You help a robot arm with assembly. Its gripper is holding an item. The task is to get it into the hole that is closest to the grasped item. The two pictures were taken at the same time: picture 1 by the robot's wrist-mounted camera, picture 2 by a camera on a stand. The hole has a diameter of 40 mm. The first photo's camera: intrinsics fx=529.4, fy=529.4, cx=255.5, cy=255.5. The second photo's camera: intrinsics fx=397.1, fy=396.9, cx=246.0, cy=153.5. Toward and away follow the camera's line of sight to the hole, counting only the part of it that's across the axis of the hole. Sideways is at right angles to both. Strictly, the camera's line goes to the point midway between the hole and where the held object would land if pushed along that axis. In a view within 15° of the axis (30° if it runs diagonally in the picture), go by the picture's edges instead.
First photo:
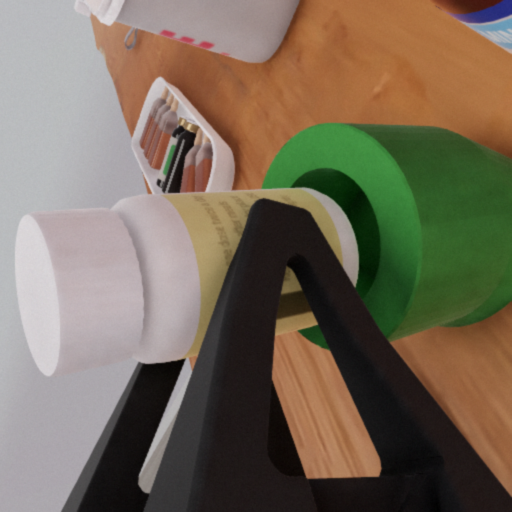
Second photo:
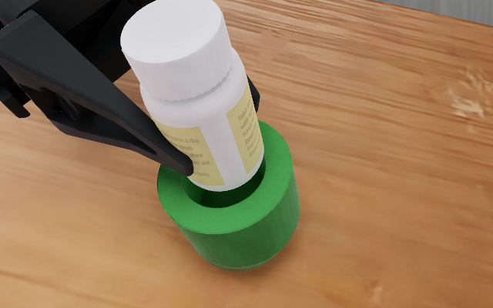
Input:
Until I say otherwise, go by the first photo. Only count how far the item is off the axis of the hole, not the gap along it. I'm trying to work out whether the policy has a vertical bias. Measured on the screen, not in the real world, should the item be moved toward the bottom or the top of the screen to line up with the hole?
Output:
Top

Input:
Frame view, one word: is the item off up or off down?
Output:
down

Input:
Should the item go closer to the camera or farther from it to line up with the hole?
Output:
Closer

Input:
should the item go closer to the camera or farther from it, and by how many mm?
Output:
closer to the camera, 3.2 mm

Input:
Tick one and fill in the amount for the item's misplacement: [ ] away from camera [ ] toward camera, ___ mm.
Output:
Away from camera, 3.2 mm
